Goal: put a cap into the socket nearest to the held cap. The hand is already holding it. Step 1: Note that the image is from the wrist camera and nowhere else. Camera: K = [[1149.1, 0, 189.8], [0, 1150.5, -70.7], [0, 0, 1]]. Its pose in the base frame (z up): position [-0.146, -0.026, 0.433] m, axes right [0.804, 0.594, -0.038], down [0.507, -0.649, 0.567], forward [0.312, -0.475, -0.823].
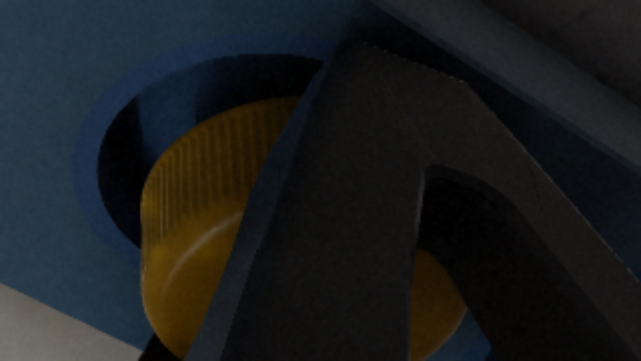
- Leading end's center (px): (298, 208)
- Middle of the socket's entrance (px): (263, 180)
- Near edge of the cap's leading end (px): (296, 94)
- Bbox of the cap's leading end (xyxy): [141, 94, 457, 304]
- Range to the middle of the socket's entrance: 11.1 cm
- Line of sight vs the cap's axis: 50 degrees
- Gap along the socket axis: 1.2 mm
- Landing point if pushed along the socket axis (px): (298, 198)
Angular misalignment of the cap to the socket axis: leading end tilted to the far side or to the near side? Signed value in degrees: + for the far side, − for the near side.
-2
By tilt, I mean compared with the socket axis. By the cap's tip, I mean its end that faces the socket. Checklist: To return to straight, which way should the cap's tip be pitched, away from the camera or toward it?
The tip should be pitched 2° away from the camera.
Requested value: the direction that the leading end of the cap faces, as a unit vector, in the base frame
[-0.05, 0.00, -1.00]
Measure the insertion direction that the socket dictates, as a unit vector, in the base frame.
[0.00, 0.00, -1.00]
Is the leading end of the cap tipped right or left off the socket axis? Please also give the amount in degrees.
Left, 2 degrees
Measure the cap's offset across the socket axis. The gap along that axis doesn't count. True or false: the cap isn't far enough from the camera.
False
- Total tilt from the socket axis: 3 degrees
